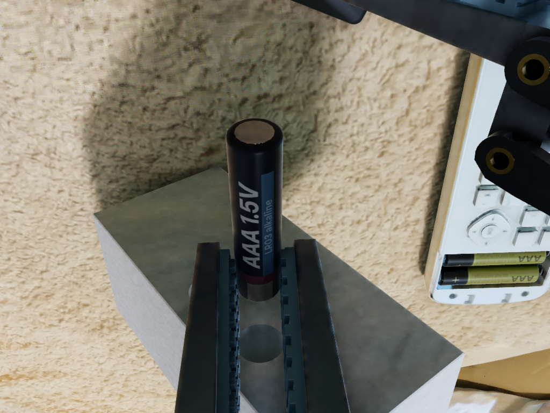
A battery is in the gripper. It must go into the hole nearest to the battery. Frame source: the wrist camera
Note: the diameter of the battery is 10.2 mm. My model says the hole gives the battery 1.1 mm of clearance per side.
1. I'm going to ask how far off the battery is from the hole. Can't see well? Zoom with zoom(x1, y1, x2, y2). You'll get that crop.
zoom(20, 83, 350, 413)
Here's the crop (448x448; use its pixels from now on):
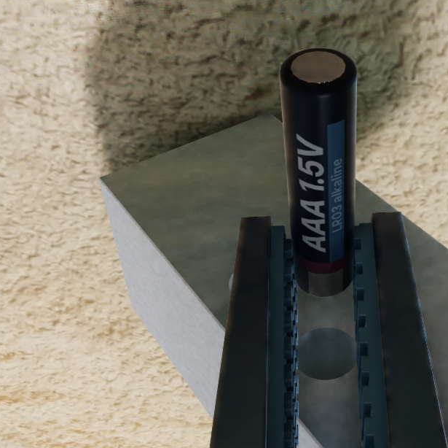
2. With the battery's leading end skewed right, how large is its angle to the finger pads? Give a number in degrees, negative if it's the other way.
-1
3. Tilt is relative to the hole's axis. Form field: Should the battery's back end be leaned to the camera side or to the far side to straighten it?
The back end should be leaned 7° to the far side.
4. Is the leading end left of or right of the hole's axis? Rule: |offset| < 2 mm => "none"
none
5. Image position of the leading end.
(324, 278)
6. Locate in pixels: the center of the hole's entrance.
(325, 352)
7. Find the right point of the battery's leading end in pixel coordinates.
(353, 277)
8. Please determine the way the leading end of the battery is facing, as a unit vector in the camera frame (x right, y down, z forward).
[0.00, 0.73, 0.68]
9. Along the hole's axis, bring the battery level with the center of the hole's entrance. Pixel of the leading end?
(326, 352)
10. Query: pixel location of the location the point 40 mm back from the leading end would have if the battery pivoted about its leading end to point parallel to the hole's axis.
(316, 73)
